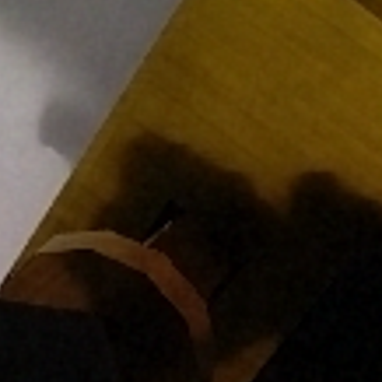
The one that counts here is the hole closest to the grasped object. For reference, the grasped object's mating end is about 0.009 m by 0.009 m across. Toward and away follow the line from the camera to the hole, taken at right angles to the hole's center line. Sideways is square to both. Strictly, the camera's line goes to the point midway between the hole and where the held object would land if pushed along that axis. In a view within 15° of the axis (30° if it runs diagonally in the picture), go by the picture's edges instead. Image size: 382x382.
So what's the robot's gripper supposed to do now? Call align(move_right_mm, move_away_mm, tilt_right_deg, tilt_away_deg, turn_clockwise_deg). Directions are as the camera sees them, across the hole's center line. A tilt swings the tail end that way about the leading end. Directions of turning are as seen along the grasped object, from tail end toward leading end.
align(0.3, 3.2, 0, 0, -13)
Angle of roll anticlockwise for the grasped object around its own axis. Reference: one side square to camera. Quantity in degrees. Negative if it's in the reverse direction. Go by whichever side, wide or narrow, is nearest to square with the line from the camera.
-6
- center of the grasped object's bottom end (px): (191, 250)
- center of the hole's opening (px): (184, 262)
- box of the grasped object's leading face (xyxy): [148, 207, 236, 292]
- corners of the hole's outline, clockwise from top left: (171, 204), (241, 260), (197, 318), (129, 264)
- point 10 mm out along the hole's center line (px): (151, 297)
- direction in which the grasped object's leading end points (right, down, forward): [0.41, -0.41, 0.81]
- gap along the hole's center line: 1.8 mm
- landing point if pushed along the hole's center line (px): (197, 244)
